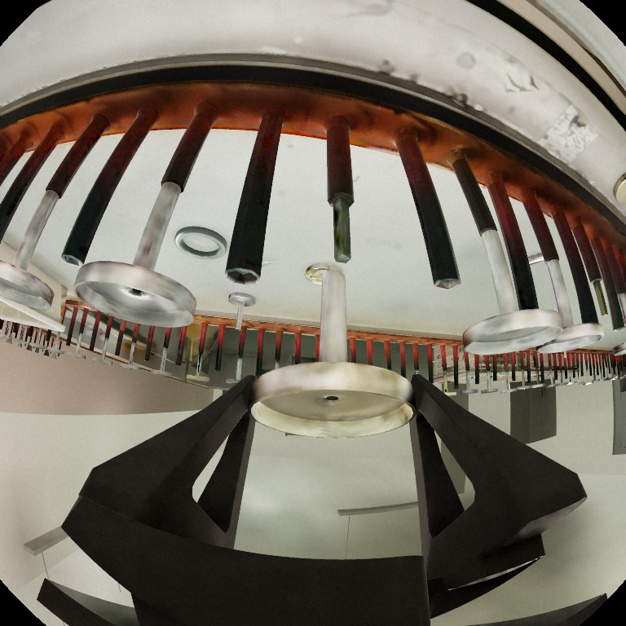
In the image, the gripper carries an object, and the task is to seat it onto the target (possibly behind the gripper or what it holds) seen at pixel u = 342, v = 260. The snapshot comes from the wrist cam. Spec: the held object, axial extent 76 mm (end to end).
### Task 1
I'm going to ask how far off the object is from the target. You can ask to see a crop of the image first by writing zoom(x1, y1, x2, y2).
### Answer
zoom(290, 230, 390, 330)
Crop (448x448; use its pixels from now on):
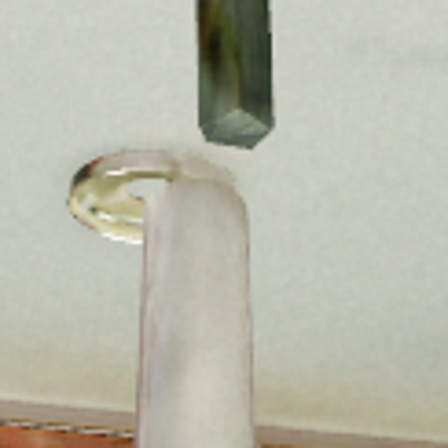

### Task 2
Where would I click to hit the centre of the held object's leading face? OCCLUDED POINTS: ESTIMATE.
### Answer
(195, 214)

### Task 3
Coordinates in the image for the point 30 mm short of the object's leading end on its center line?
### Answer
(194, 419)

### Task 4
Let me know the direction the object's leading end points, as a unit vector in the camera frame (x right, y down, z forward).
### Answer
[0.05, -0.79, 0.61]

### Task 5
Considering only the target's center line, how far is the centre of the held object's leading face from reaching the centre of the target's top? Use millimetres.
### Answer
7.5 mm

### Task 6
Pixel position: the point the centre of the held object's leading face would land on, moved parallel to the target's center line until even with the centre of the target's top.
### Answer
(197, 160)

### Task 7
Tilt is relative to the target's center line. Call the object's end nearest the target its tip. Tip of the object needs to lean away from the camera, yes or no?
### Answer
No

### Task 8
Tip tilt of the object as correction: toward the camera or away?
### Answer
As correction, the tip should be tilted 19° toward the camera.

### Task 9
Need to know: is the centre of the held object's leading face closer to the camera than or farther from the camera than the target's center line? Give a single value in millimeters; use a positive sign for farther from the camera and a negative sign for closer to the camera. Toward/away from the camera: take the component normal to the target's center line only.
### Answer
6.5

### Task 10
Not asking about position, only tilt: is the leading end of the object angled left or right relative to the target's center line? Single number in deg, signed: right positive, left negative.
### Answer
-1

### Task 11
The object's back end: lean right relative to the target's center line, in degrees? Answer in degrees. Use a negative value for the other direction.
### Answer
1
